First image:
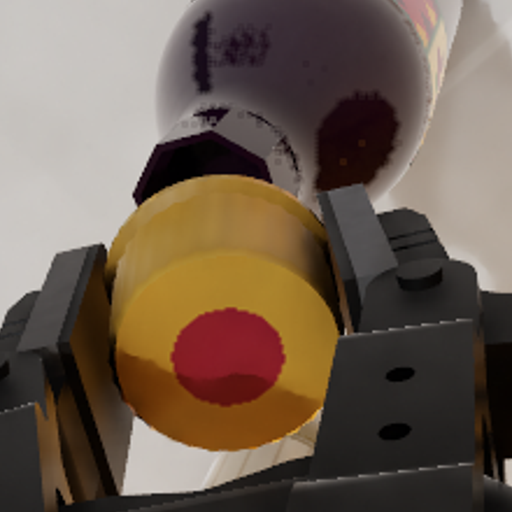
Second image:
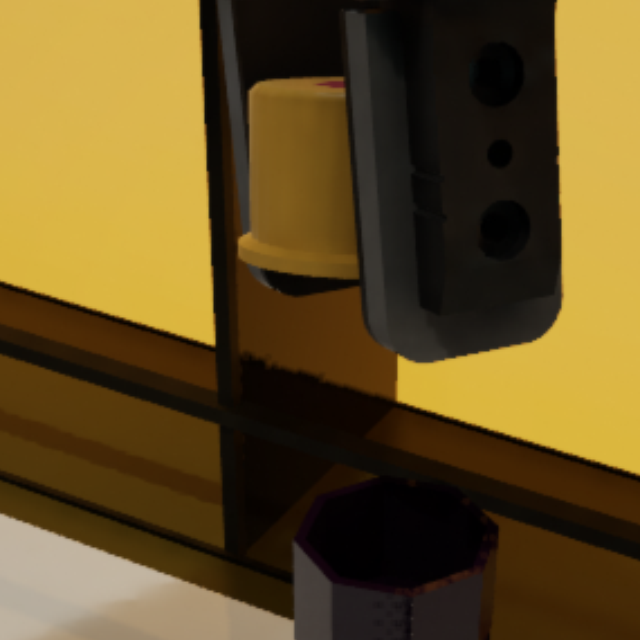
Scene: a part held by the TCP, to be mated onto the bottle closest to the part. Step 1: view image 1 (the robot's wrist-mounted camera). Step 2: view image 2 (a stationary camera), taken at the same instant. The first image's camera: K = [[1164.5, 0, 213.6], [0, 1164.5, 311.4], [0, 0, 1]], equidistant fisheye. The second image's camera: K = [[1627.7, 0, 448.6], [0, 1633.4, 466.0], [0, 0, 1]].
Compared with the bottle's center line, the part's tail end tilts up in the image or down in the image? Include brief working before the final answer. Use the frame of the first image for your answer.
Leading end at [222, 285]
10 mm back along its center line: [224, 319]
If it were straight, that would be at [202, 315]
The difference has a component of 3.5 px down in the image
At about 6.86 px/mm, that's 3.5 / 6.86 = 0.5 mm
Its tail end leans asin(0.5 / 10) = 3° that way, so its leading end points up in the image
Final answer: Down
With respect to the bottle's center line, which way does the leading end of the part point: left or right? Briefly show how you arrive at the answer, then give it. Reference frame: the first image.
Leading end at [222, 285]
10 mm back along its center line: [224, 319]
If it were straight, that would be at [202, 315]
The difference has a component of 21.7 px right
At about 7.39 px/mm, that's 21.7 / 7.39 = 2.9 mm
Its tail end leans asin(2.9 / 10) = 17° that way, so its leading end points left
Final answer: Left
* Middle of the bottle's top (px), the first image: [206, 205]
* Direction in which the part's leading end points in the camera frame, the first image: [-0.03, -0.47, 0.88]
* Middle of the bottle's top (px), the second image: [397, 532]
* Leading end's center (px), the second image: [375, 254]
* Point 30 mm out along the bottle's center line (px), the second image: [403, 324]
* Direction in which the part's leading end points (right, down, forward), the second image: [-0.02, 0.96, 0.29]
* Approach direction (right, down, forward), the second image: [-0.04, 0.83, 0.56]
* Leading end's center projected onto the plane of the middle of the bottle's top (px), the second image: [372, 481]
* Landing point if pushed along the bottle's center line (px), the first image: [274, 206]
